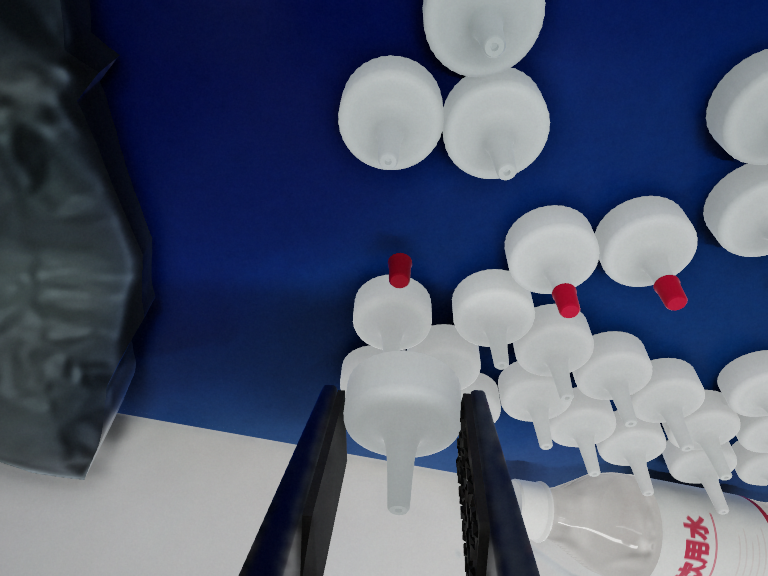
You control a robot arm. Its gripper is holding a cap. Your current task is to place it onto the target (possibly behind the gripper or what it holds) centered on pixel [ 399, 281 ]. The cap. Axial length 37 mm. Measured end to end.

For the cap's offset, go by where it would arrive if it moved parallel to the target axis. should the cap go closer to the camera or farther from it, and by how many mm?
closer to the camera, 13.1 mm
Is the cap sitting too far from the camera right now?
Yes
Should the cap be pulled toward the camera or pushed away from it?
pulled
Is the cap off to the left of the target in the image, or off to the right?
It's off to the right.
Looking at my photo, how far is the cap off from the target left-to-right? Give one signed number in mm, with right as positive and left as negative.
+2.0 mm
